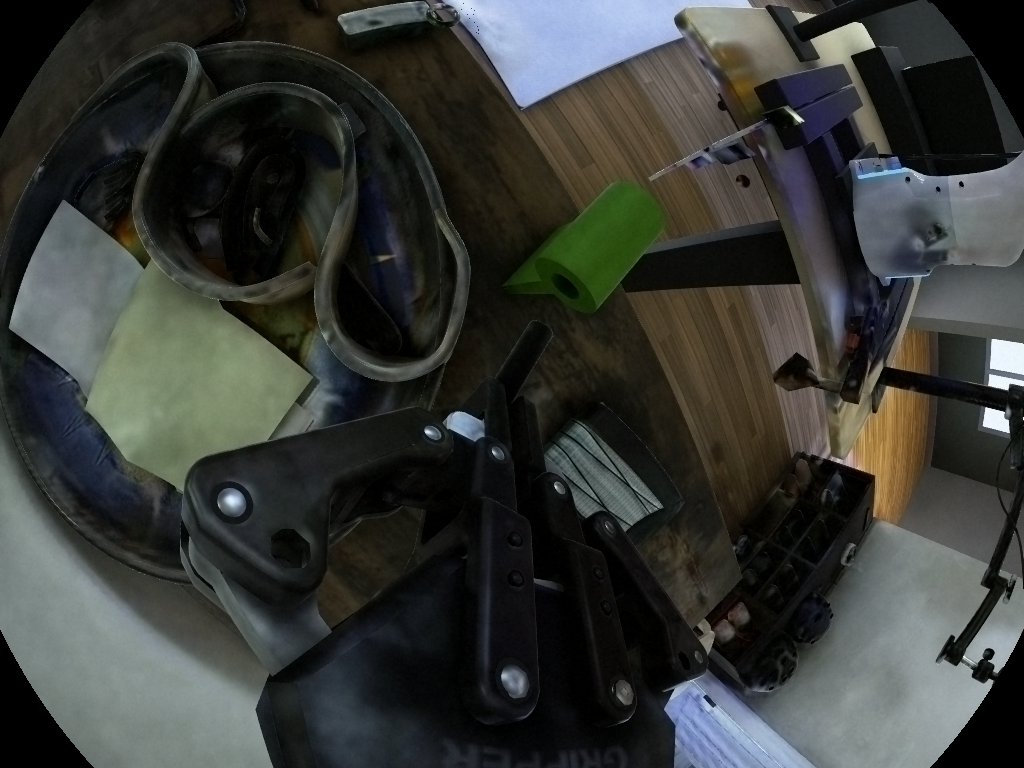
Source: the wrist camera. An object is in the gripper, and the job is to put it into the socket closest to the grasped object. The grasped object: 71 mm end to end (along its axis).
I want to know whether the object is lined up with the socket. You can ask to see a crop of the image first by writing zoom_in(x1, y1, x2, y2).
zoom_in(450, 240, 620, 410)
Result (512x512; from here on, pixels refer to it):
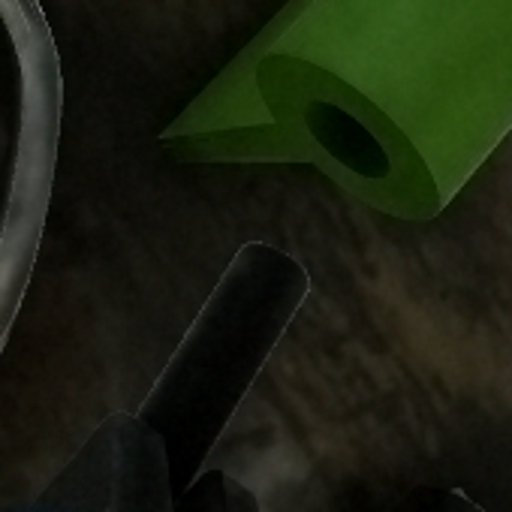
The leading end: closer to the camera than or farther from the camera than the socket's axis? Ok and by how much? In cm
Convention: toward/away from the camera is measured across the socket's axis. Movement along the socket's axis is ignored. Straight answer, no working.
0.46 cm closer
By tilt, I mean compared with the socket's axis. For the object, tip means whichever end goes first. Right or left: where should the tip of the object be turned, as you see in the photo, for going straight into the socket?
right
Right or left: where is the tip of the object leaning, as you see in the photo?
left
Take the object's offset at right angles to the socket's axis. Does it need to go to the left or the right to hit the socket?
left
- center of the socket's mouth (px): (345, 140)
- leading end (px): (281, 258)
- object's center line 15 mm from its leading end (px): (218, 358)
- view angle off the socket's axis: 68 degrees
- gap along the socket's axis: 1.95 cm
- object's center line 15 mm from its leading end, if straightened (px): (203, 347)
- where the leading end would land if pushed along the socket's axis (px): (376, 150)
